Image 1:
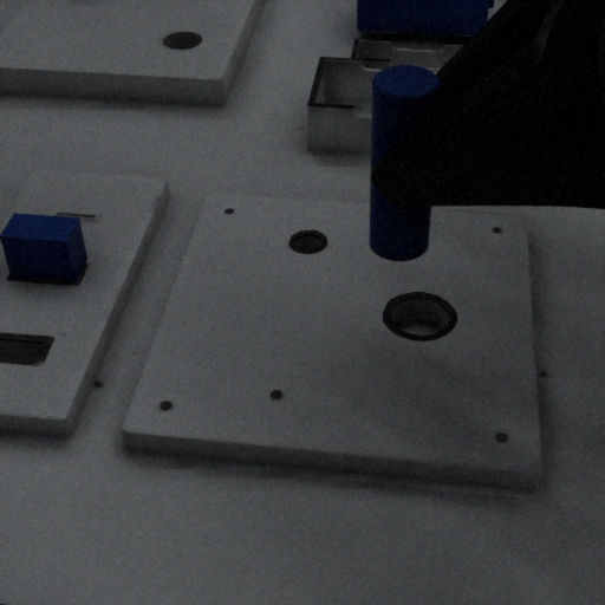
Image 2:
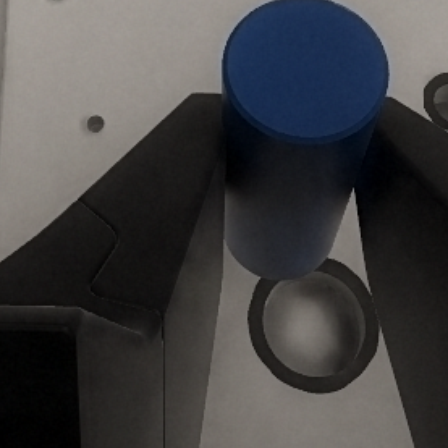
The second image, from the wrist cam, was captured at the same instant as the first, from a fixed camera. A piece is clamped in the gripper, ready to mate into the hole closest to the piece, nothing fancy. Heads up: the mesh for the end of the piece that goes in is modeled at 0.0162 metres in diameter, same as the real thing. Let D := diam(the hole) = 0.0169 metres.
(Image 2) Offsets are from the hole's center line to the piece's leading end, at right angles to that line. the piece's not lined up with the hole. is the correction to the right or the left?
to the right

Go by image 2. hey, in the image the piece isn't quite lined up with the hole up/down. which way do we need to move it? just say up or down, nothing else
down

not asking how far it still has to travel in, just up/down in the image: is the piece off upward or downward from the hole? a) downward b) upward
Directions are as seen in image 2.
b
